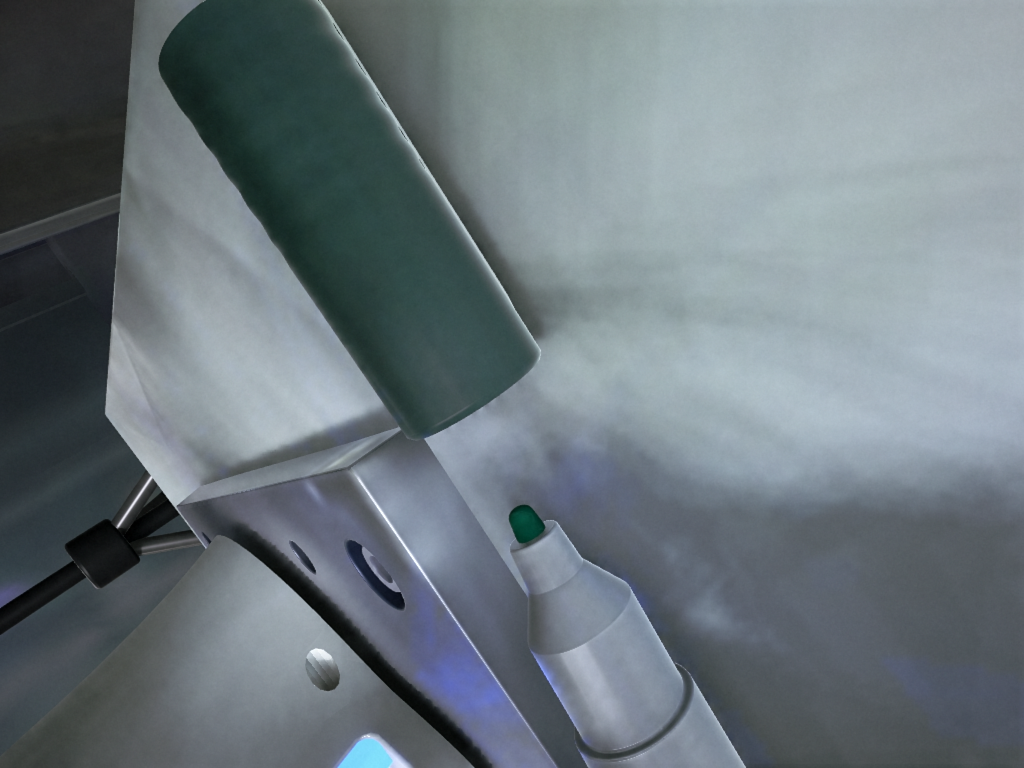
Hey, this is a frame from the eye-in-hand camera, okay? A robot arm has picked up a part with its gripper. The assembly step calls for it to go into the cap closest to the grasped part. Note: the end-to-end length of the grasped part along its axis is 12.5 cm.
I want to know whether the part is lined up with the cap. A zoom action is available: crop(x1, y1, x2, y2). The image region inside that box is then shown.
crop(210, 270, 660, 720)
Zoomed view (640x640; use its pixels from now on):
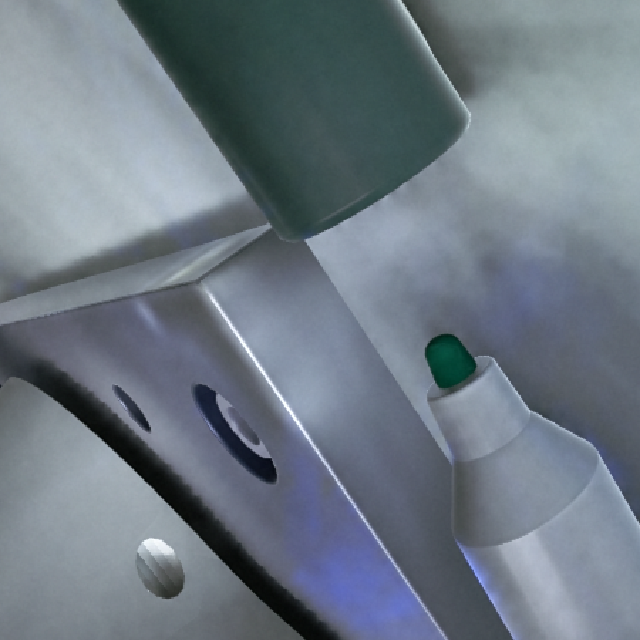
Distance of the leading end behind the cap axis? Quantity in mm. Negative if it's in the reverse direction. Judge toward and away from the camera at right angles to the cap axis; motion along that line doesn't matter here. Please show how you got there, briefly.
Leading end at (435, 337), cap at (378, 179)
Gap along the axis ≈ 16.1 mm
Pushed straight in, it lands at (335, 188)
Its miss has a component of 16.1 px away from the viewer
Scale that way ≈ 1.66 px/mm
Offset = 16.1 / 1.66 = 9.7 mm
Answer: +9.7
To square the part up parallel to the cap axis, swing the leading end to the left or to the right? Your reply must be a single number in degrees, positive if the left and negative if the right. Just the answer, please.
+4
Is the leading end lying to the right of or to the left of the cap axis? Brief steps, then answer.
Leading end at (435, 337), cap at (378, 179)
Gap along the axis ≈ 16.1 mm
Pushed straight in, it lands at (335, 188)
Its miss has a component of 40.2 px to the left
Scale that way ≈ 12.42 px/mm
Offset = 40.2 / 12.42 = 3.2 mm
Answer: left
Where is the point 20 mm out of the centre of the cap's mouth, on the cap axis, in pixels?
(515, 388)
